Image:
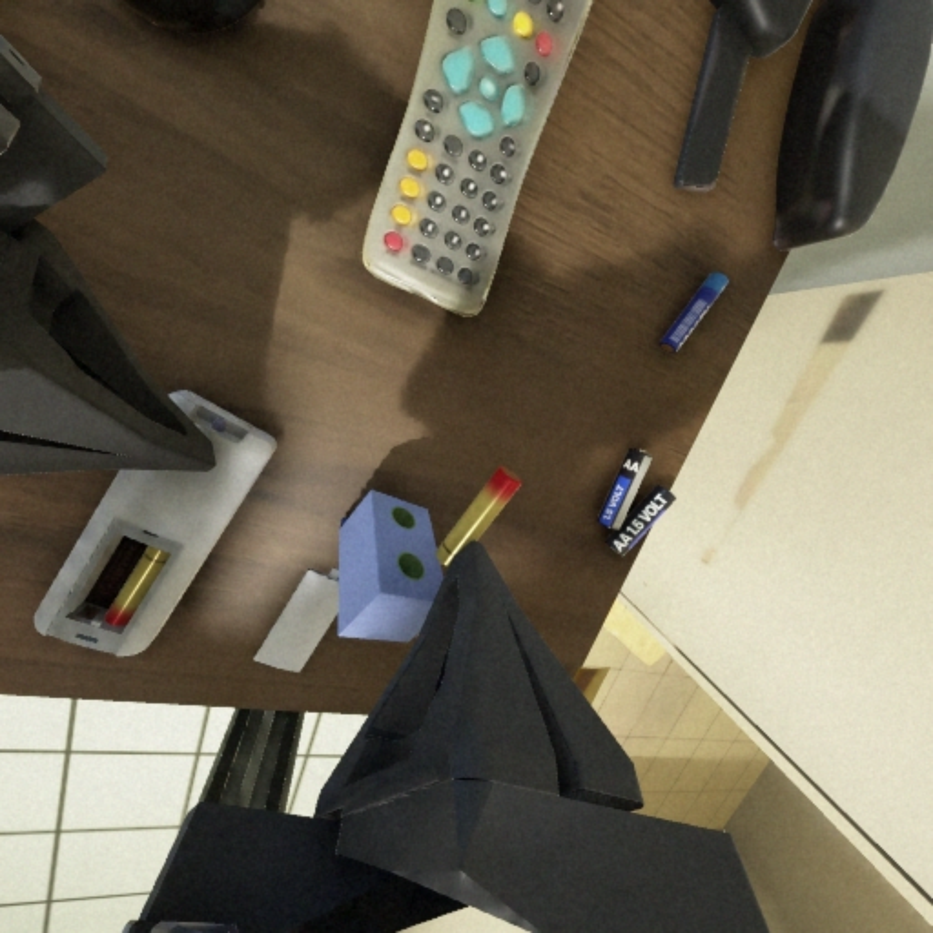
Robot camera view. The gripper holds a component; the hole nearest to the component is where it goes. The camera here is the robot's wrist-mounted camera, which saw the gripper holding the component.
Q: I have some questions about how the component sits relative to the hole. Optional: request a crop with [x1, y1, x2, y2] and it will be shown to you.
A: [360, 460, 550, 650]
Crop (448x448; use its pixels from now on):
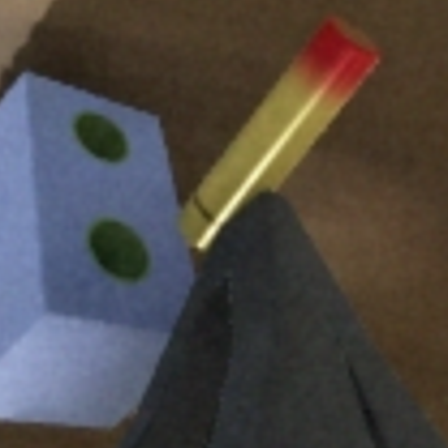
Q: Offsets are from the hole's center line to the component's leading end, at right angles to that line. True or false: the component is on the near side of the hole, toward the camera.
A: False
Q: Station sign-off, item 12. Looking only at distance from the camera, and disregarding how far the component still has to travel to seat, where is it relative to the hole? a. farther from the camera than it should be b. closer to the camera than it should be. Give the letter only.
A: a
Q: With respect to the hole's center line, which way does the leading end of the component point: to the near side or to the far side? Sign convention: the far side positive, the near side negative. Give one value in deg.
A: -6
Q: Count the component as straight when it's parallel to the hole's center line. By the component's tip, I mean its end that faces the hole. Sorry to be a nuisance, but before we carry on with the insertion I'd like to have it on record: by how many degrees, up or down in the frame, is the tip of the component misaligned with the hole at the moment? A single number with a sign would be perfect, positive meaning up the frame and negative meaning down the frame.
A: -7°
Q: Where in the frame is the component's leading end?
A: (199, 237)
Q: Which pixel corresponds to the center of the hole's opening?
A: (119, 249)
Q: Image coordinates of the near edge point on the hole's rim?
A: (101, 265)
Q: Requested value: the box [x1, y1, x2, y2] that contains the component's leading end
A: [173, 215, 224, 260]
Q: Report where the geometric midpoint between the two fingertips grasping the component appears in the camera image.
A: (251, 210)
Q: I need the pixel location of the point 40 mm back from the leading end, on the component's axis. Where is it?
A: (339, 57)
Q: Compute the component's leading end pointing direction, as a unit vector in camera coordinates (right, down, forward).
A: [-0.56, 0.78, 0.27]
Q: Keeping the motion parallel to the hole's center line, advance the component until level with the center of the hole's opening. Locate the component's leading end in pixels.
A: (160, 273)
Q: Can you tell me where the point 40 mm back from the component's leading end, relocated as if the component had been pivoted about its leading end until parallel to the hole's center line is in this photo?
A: (358, 85)
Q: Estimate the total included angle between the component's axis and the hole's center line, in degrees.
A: 10°
